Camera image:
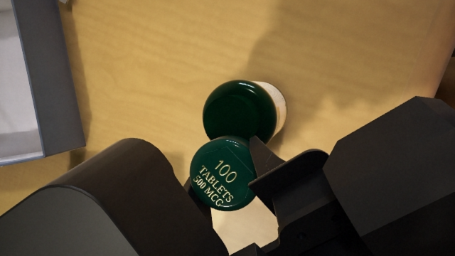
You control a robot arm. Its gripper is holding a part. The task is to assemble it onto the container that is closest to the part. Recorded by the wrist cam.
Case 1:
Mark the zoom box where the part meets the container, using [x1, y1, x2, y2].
[100, 16, 340, 256]
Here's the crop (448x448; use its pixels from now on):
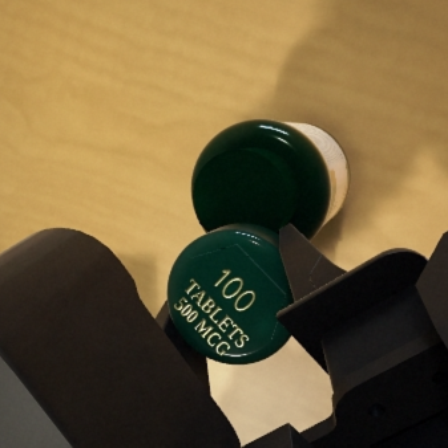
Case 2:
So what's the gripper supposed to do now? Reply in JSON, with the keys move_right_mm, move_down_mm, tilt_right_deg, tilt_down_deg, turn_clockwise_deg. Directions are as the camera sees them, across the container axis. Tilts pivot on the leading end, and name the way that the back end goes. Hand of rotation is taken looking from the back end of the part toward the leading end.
{"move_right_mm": -3.1, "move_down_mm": -26.8, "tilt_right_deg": -1, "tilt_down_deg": 0, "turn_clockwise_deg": 0}
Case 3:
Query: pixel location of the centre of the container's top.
(239, 198)
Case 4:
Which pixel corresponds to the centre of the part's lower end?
(245, 285)
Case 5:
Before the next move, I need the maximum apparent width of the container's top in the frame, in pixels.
98
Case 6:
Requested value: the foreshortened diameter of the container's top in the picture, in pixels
94
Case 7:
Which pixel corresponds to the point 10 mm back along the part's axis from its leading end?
(237, 293)
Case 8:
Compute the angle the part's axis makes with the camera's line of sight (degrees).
19.1
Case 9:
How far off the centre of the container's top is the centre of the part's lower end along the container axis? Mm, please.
4.5 mm
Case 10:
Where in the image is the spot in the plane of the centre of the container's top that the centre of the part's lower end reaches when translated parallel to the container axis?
(248, 282)
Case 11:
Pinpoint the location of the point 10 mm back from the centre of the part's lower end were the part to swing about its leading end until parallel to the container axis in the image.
(236, 293)
